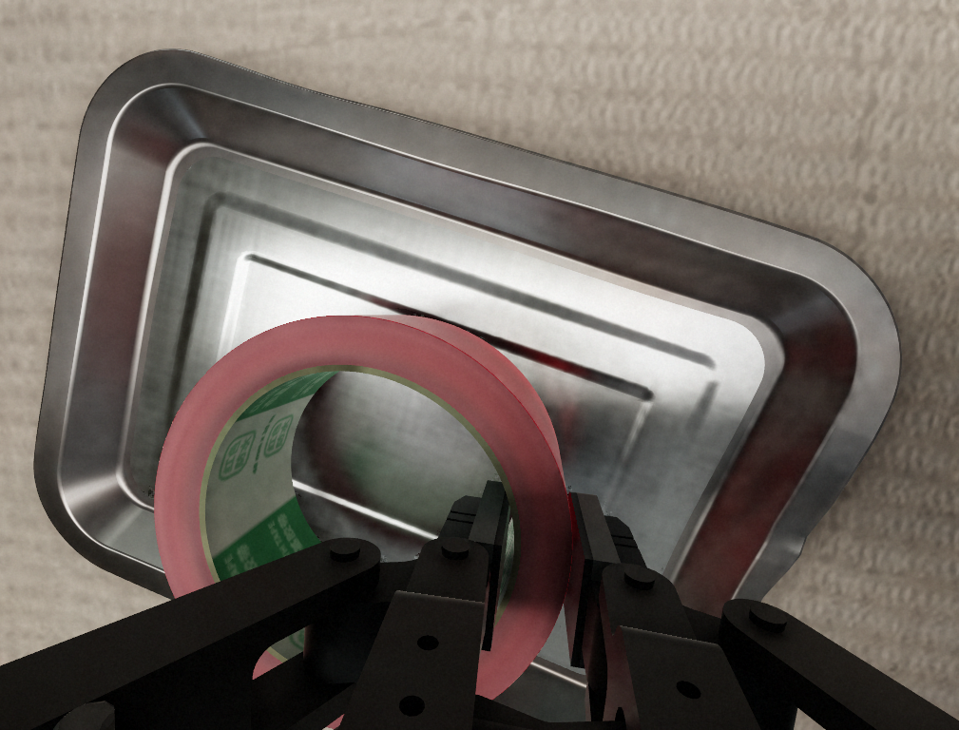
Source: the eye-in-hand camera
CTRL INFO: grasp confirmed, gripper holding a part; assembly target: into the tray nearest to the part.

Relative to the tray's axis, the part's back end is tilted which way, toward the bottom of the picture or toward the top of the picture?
up
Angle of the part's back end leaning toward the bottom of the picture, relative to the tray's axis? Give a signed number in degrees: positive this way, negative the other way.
-4
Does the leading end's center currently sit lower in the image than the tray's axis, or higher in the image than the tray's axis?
lower
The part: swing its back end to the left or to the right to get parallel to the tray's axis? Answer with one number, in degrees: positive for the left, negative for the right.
2
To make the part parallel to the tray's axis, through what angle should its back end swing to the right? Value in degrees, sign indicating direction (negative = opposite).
-2
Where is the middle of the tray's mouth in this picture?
(394, 433)
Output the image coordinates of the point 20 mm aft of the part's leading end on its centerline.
(381, 495)
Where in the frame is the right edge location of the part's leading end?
(561, 481)
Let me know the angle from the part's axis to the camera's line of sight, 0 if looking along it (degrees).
24
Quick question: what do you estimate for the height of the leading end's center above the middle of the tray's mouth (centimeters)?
0.45
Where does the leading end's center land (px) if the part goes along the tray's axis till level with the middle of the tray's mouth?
(405, 467)
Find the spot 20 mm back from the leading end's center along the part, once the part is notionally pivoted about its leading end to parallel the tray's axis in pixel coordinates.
(379, 500)
